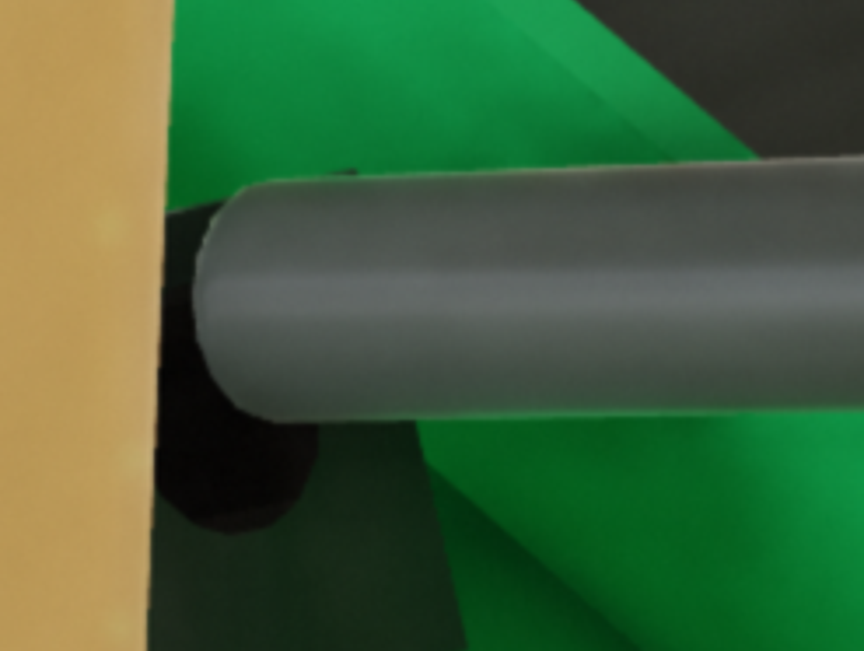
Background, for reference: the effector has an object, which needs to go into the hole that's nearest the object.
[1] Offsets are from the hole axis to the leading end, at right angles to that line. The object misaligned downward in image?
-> No
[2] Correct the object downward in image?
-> Yes
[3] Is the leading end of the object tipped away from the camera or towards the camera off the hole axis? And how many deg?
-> towards, 10.2°
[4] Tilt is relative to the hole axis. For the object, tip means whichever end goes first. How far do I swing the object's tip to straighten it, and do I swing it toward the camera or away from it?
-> 10.2°, away from the camera
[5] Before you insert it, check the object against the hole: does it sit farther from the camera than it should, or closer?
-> Closer
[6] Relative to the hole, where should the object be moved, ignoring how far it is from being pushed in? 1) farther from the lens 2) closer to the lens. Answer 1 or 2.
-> 1
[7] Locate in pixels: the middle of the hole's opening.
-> [223, 406]
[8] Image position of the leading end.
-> [253, 301]
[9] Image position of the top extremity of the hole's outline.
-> [195, 278]
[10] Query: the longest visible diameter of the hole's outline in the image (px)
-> 261 px
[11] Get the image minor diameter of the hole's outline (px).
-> 189 px
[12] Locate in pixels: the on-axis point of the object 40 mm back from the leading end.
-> [767, 286]
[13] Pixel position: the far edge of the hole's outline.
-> [316, 385]
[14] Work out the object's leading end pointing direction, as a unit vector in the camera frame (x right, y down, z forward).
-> [-0.78, 0.00, 0.63]
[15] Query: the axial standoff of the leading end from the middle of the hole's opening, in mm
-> 5.8 mm
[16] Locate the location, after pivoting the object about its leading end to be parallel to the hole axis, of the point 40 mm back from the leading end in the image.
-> [683, 204]
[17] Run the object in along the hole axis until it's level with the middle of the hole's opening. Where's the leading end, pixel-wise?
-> [194, 314]
